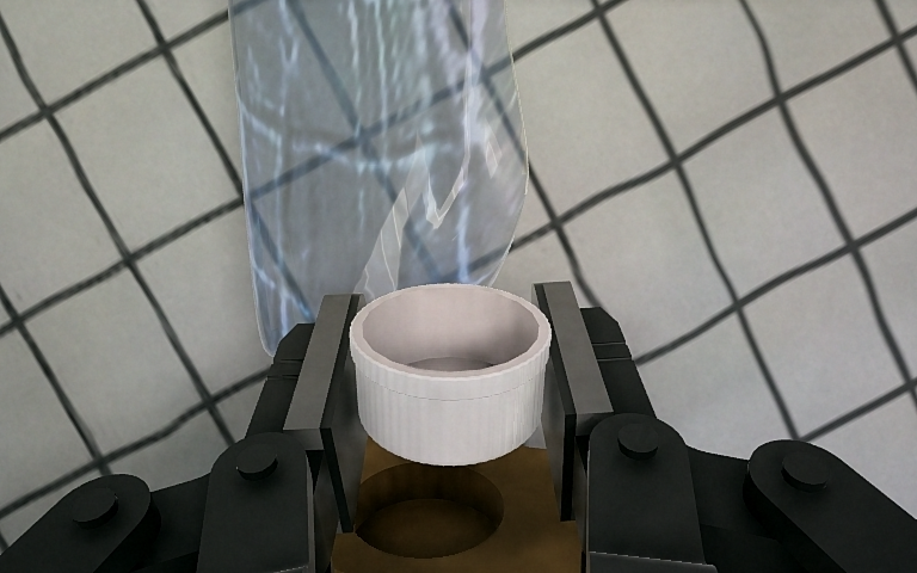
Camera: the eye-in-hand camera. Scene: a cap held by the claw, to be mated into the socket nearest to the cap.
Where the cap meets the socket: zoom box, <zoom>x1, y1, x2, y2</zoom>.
<zoom>290, 213, 650, 573</zoom>
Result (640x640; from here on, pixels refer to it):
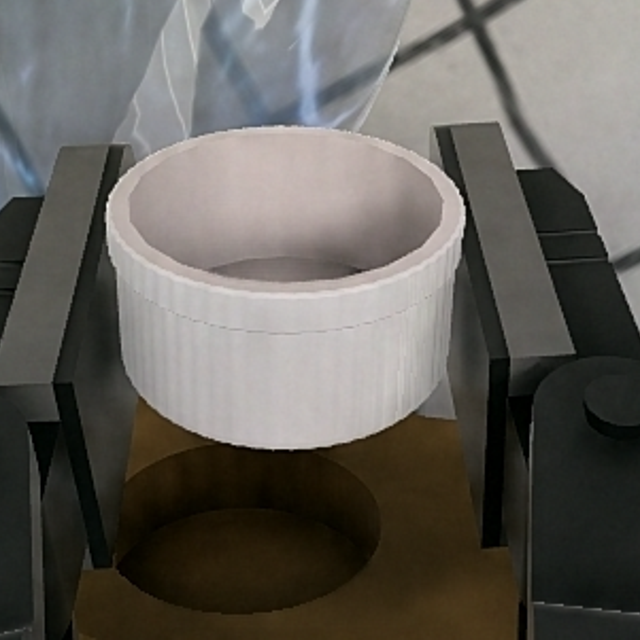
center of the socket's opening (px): (242, 518)
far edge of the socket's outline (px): (244, 441)
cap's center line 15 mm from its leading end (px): (285, 213)
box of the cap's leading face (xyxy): [122, 265, 446, 457]
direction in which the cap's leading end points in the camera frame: [-0.01, 0.91, 0.42]
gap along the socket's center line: 29 mm
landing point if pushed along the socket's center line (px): (283, 604)
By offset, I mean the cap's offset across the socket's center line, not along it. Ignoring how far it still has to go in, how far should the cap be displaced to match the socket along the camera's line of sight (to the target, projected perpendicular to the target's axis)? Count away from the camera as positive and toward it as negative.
+15 mm
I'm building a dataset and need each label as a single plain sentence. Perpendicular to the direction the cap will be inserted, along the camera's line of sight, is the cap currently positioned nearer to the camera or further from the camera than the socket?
It is positioned nearer to the camera.
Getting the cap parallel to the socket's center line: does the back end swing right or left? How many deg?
0 degrees
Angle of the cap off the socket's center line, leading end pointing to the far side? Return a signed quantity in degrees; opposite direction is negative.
7
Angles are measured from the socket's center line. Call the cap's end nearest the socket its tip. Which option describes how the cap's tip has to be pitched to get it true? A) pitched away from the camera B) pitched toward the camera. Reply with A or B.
B
